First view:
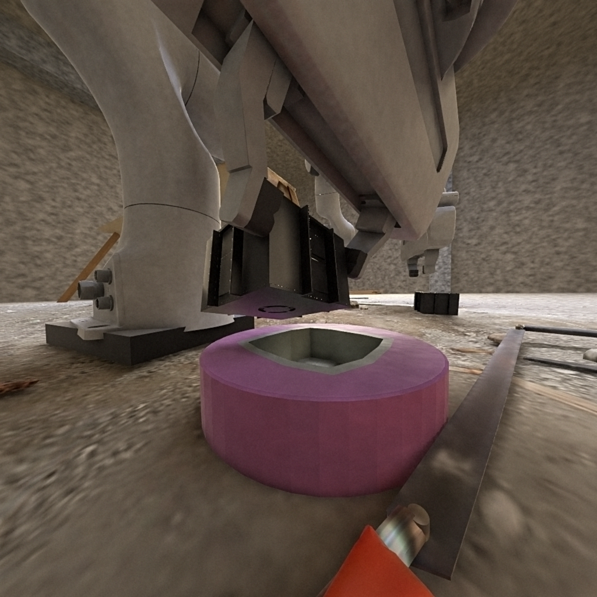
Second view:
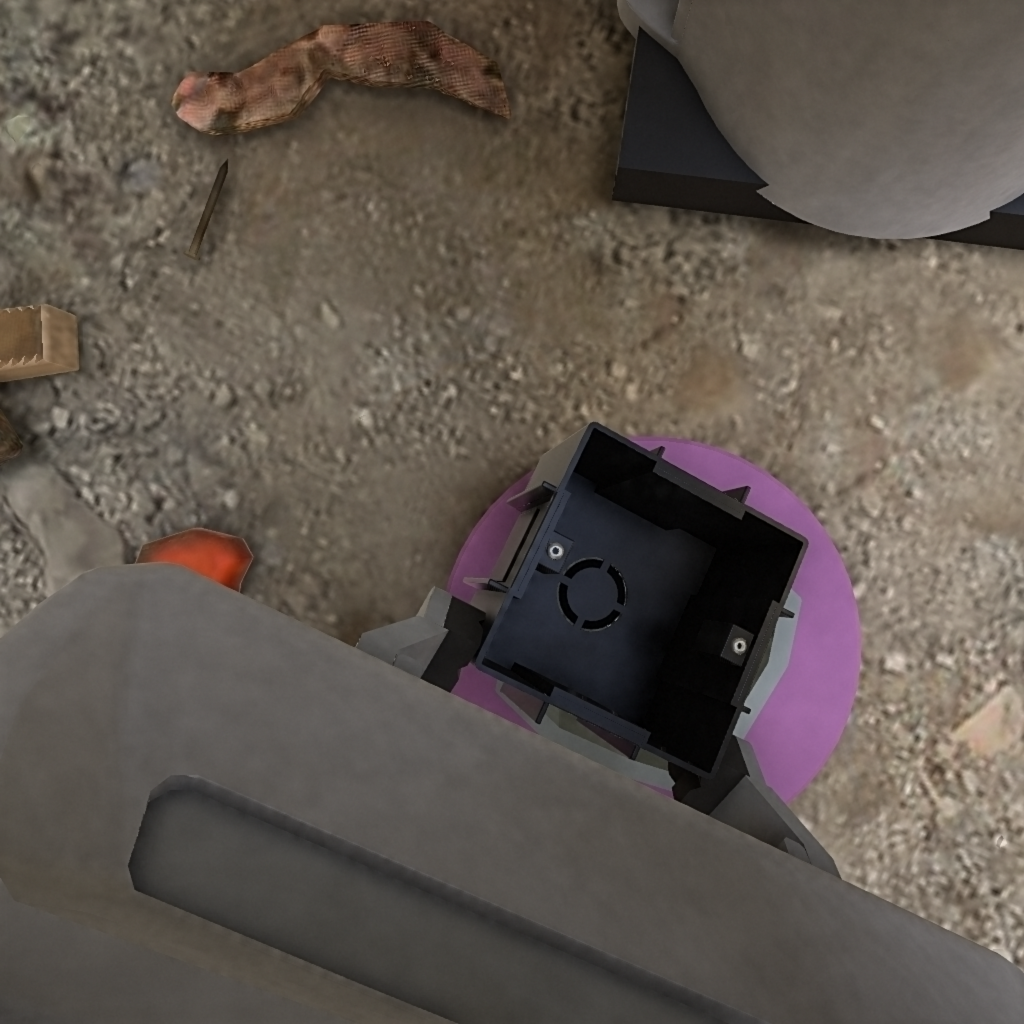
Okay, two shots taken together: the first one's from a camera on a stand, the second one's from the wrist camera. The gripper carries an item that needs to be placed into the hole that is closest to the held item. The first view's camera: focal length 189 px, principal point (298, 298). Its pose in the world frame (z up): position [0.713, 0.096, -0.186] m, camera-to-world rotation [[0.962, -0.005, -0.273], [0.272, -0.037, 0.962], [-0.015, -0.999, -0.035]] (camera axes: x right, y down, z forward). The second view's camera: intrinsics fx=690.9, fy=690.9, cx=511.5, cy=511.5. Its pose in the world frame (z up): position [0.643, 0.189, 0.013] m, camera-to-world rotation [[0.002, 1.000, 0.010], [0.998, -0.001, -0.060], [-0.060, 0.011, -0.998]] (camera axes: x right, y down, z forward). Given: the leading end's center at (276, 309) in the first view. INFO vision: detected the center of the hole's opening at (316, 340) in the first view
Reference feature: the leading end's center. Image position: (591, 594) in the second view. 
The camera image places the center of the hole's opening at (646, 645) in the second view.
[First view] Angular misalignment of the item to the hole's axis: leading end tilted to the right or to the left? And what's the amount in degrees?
Right, 1 degree
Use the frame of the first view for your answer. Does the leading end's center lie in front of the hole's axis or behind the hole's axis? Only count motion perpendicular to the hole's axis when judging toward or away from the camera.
In front
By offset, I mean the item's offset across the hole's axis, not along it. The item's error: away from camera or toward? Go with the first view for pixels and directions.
Toward the camera.
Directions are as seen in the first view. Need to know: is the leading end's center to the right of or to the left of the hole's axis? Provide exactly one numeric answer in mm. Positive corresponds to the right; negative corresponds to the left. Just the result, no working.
-24.6
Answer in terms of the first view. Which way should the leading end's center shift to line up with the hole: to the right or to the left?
Right
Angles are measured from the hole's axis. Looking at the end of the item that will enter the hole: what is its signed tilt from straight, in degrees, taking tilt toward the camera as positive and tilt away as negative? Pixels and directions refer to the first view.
16°
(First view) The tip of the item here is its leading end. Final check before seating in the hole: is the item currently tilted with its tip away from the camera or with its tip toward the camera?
It is tilted with its tip 16° toward the camera.
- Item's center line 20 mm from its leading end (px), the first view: (276, 277)
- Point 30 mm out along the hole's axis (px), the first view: (315, 295)
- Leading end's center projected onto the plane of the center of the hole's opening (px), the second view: (587, 585)
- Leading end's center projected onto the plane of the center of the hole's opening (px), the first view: (277, 346)
